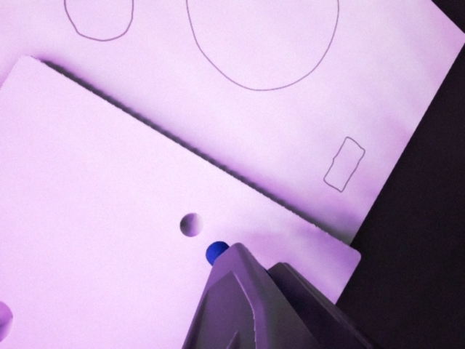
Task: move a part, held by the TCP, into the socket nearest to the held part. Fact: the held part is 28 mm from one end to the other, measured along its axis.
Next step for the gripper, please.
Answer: Shift the part 1.0 mm left and 1.7 mm up in the image. Then slide it straight in.
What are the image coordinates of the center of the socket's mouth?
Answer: [192, 224]
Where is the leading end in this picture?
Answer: [217, 252]
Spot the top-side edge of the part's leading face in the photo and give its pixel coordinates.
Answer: [217, 240]
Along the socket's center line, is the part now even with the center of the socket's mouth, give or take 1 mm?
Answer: No
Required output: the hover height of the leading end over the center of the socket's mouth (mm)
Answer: 26.3 mm
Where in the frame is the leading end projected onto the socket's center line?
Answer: [214, 247]
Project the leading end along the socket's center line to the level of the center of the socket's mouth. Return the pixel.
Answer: [194, 229]
